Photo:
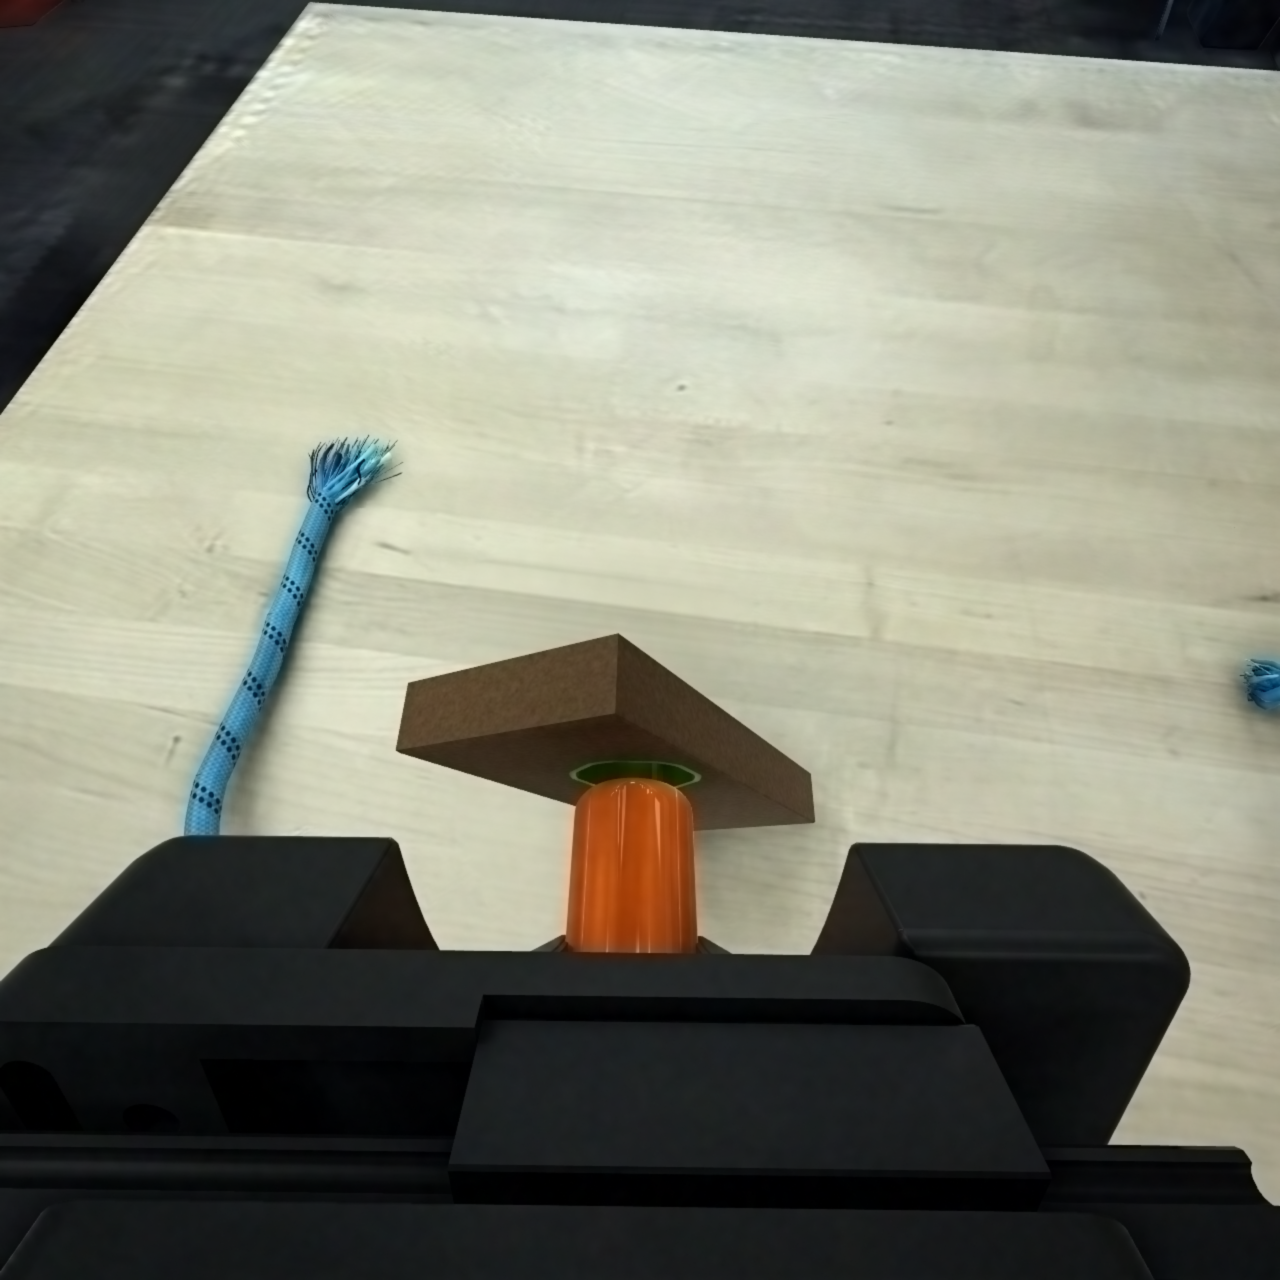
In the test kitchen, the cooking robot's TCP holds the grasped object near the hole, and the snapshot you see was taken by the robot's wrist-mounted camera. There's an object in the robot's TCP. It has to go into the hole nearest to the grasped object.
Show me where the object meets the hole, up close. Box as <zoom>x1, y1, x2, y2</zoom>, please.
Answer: <zoom>490, 610, 880, 1000</zoom>
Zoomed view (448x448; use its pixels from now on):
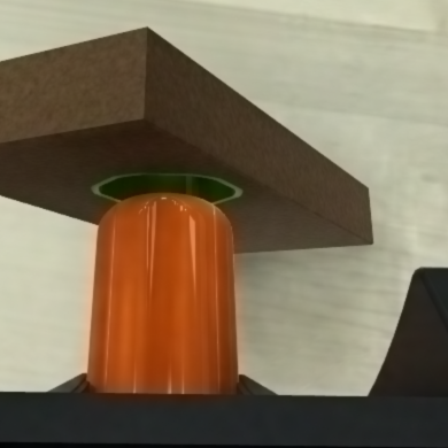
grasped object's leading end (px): (165, 210)
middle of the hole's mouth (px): (166, 191)
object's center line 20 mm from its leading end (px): (163, 303)
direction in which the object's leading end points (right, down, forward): [0.01, -0.81, 0.58]
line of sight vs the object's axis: 68 degrees
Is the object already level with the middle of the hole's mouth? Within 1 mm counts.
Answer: no
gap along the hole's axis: 8.9 mm
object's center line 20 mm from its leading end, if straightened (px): (163, 306)
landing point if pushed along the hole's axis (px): (166, 170)
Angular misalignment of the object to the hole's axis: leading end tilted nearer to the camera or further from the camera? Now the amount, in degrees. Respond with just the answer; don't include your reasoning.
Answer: further, 10 degrees
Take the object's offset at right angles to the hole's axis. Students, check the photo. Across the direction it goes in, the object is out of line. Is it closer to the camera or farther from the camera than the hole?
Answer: Closer
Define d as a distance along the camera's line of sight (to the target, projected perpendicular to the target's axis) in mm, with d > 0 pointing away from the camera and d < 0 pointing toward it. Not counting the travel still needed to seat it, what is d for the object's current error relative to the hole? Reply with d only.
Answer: -20.4
